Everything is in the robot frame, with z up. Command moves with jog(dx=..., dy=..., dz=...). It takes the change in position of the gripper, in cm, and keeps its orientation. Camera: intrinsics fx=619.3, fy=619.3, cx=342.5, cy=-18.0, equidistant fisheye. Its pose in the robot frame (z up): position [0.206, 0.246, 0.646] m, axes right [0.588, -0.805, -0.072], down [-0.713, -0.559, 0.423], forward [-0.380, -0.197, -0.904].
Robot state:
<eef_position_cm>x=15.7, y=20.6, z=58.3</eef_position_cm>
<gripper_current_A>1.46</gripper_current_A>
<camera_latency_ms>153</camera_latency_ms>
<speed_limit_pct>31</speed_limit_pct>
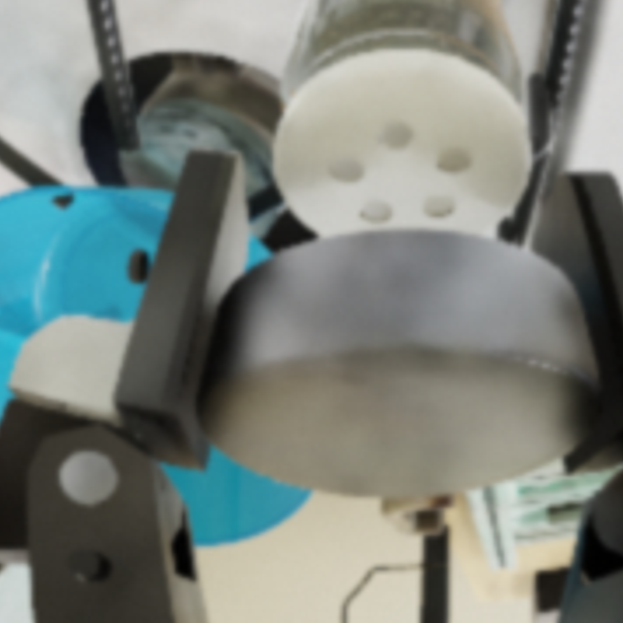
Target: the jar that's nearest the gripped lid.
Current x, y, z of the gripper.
x=15.7, y=20.6, z=58.3
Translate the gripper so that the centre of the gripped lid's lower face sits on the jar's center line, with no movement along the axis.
jog(dx=0.2, dy=0.1, dz=0.0)
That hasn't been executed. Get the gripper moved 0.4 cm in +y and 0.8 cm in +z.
jog(dx=0.0, dy=0.4, dz=0.8)
